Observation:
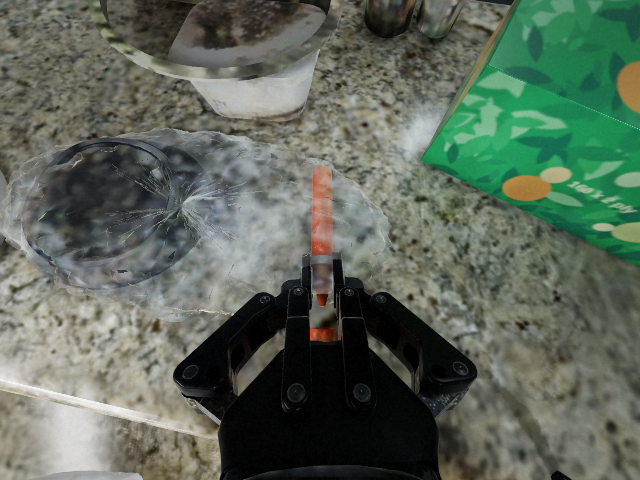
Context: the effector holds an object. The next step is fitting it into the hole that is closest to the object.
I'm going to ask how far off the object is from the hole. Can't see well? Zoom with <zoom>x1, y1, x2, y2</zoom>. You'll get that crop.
<zoom>280, 260, 380, 360</zoom>
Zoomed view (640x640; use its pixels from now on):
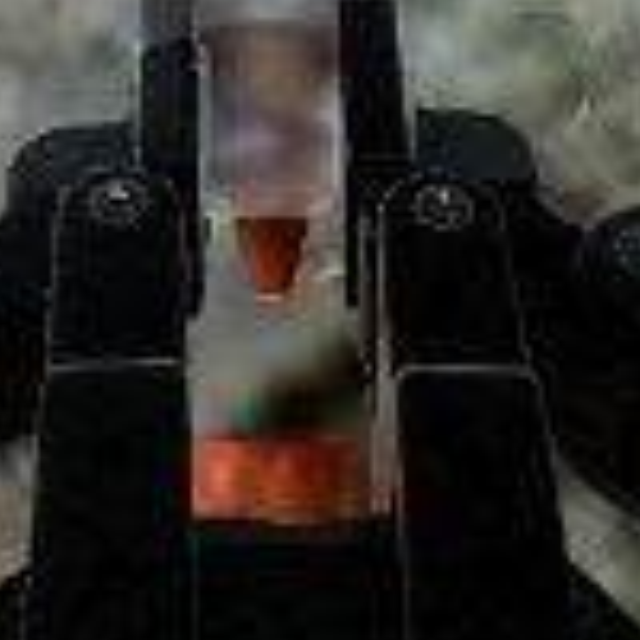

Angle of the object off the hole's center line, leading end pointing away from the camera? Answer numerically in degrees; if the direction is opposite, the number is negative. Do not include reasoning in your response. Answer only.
-5
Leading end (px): (270, 298)
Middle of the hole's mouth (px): (271, 437)
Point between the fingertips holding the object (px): (270, 24)
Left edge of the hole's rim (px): (223, 436)
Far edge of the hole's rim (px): (271, 433)
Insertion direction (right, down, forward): [-0.01, 0.96, -0.27]
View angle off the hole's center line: 85°
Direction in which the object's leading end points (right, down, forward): [0.00, 0.94, -0.34]
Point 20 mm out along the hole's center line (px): (272, 256)
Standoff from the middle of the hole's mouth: 15.2 mm
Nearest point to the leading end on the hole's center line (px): (272, 298)
